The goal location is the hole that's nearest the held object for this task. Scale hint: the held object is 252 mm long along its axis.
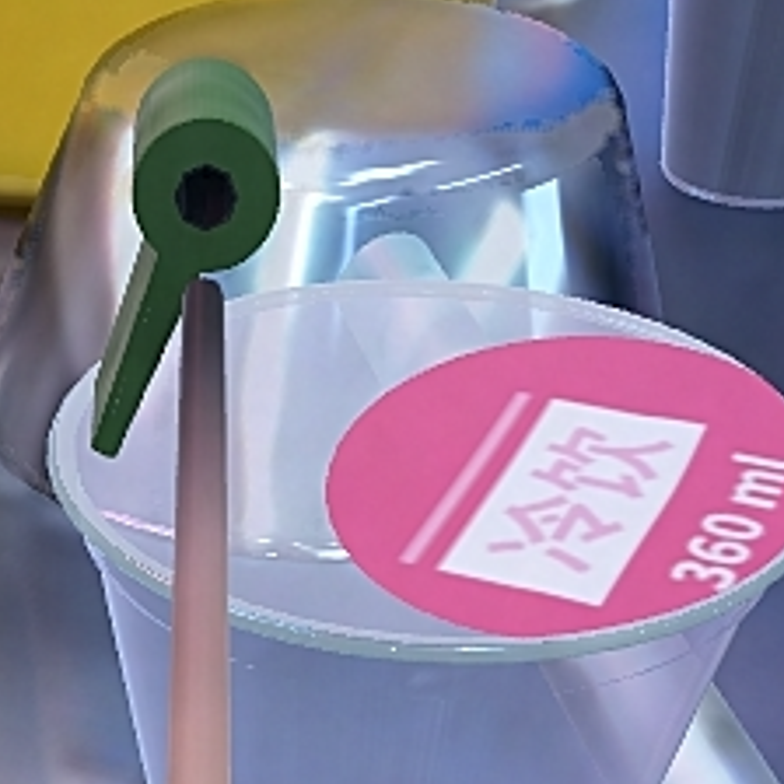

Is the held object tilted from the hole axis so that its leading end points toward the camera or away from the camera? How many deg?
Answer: 5° toward

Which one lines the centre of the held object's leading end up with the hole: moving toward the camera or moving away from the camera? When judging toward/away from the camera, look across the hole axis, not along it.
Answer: Toward

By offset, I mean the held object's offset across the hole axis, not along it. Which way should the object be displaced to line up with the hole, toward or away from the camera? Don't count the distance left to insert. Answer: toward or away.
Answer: toward

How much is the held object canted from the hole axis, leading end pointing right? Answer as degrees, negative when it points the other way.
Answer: 1

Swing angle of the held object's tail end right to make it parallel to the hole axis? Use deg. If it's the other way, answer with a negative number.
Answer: 1
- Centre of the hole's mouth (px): (206, 197)
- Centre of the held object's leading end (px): (203, 297)
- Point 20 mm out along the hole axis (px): (208, 269)
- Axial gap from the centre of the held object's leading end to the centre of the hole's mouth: 13.8 mm
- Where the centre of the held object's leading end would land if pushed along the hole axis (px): (202, 247)
